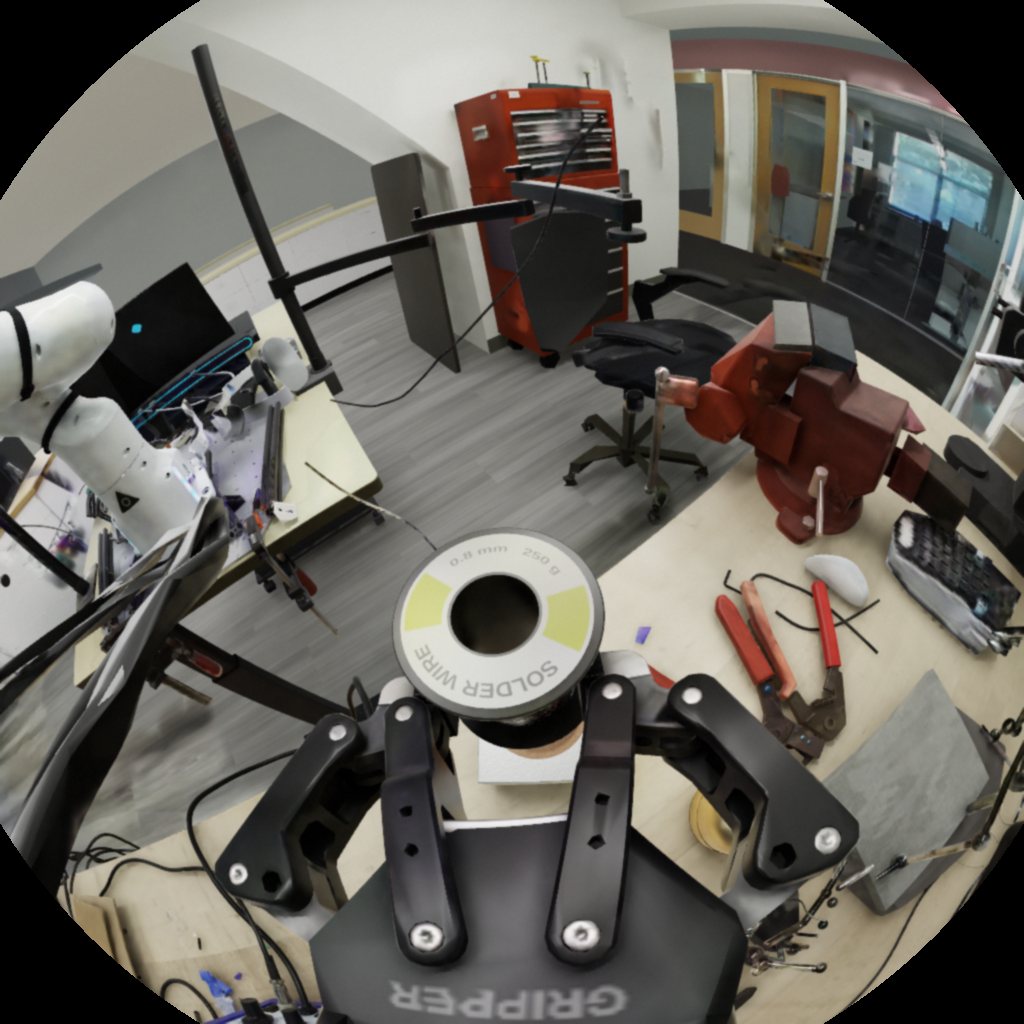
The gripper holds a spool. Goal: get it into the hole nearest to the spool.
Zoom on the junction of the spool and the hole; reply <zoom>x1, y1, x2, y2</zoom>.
<zoom>370, 440, 780, 850</zoom>
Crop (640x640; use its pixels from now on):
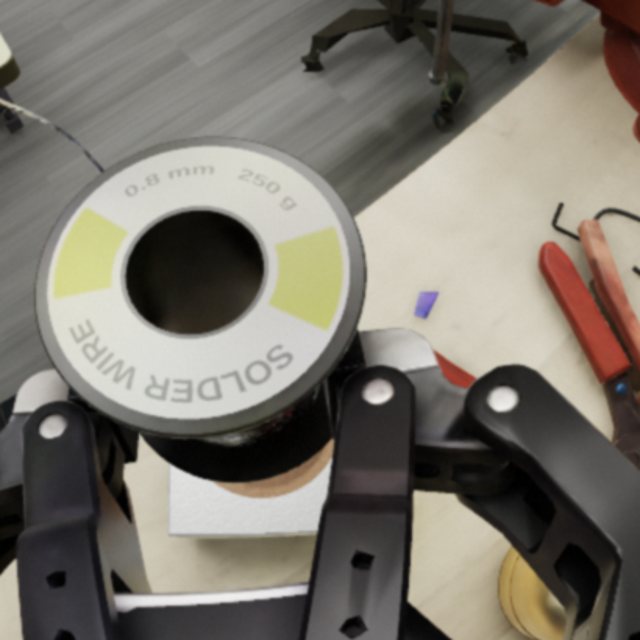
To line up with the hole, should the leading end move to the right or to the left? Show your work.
Leading end at (238, 370), hole at (262, 423)
Gap along the axis ≈ 132.2 mm
Pushed straight in, it lands at (277, 449)
Its miss has a component of 14.1 px to the right
Scale that way ≈ 2.35 px/mm
Offset = 14.1 / 2.35 = 6.0 mm
Answer: left
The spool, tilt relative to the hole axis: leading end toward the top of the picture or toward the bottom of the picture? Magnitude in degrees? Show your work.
Leading end at (238, 370)
50 mm back along its center line: (203, 282)
If it were straight, that would be at (200, 290)
The difference has a component of 8.1 px toward the top of the picture
At about 5.46 px/mm, that's 8.1 / 5.46 = 1.5 mm
Its back end leans asin(1.5 / 50) = 2° that way, so its leading end points toward the bottom of the picture
Answer: down, 2°
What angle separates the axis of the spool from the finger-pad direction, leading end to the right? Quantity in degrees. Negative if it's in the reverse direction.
-1
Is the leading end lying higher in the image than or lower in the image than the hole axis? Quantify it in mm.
lower, 12.3 mm
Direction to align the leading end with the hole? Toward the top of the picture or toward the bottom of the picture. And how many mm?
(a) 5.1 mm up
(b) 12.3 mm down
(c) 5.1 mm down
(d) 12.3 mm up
d
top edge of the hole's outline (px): (260, 360)
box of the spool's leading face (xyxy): [124, 267, 355, 483]
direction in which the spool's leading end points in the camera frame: [0.14, 0.64, 0.76]
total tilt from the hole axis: 2°
